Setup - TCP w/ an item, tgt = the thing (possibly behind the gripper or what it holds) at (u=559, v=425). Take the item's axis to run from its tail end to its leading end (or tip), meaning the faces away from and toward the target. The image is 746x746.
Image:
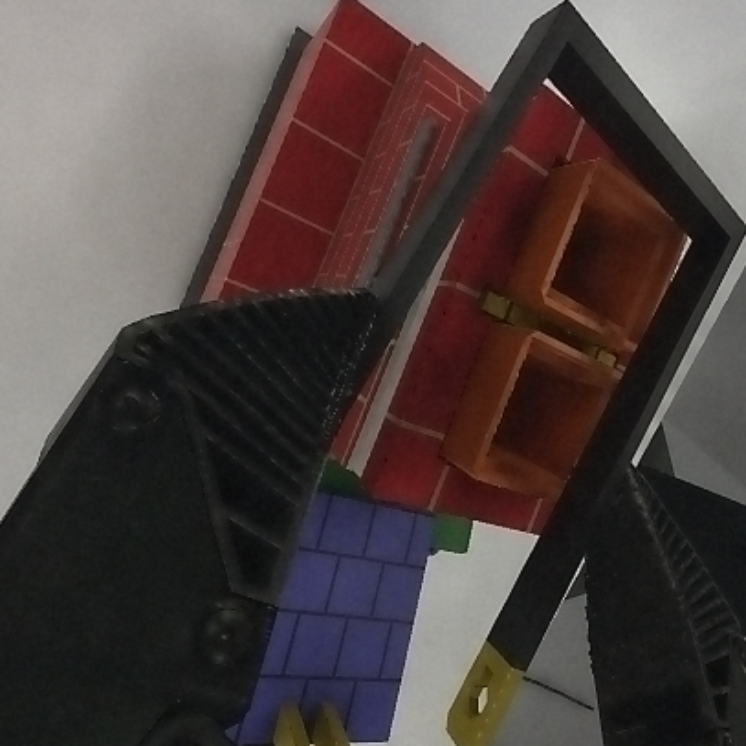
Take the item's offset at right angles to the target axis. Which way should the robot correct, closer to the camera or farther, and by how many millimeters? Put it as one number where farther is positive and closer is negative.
+27 mm
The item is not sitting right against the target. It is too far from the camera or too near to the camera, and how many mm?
Too near to the camera, by 27 mm.
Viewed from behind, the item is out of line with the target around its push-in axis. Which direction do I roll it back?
Counterclockwise
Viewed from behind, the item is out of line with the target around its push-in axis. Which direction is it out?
Clockwise
